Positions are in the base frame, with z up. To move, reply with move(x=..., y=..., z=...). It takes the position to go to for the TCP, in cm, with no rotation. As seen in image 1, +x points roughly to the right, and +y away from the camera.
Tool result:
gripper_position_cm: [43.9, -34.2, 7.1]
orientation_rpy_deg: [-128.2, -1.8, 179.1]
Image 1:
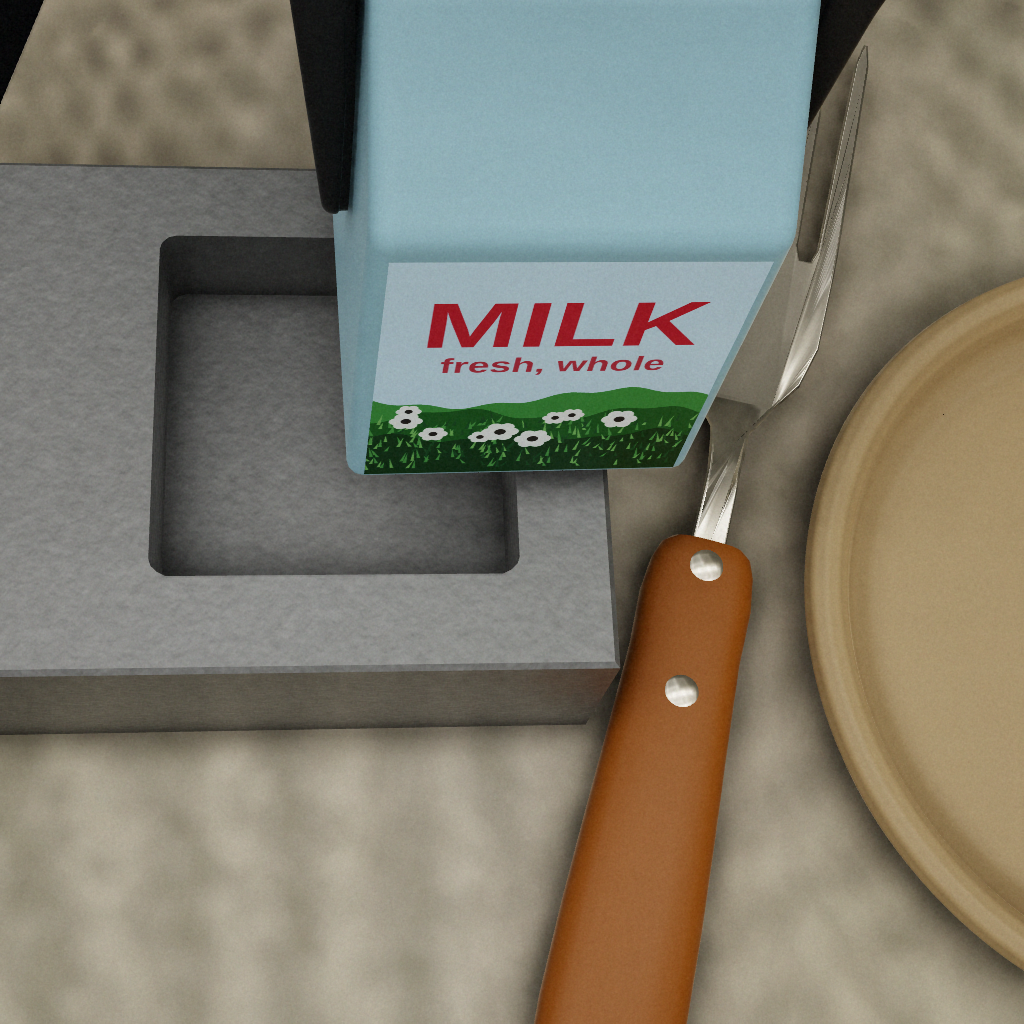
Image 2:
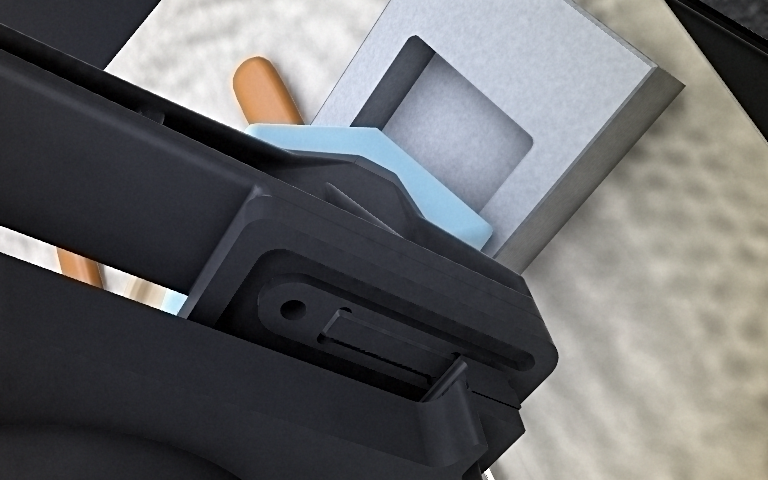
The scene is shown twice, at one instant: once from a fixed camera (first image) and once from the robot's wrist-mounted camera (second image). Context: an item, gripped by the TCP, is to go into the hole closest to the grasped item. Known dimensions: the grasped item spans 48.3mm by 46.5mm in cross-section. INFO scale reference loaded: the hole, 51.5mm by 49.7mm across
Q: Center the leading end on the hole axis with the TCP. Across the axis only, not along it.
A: move(x=41.5, y=-35.3, z=7.1)
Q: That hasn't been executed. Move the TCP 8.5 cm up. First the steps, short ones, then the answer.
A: Now at [43.9, -34.2, 7.1]
Move by [0.0, 0.0, 8.5]
x: 43.9 + 0.0 = 43.9
y: -34.2 + 0.0 = -34.2
z: 7.1 + 8.5 = 15.6
So: move(x=43.9, y=-34.2, z=15.6)
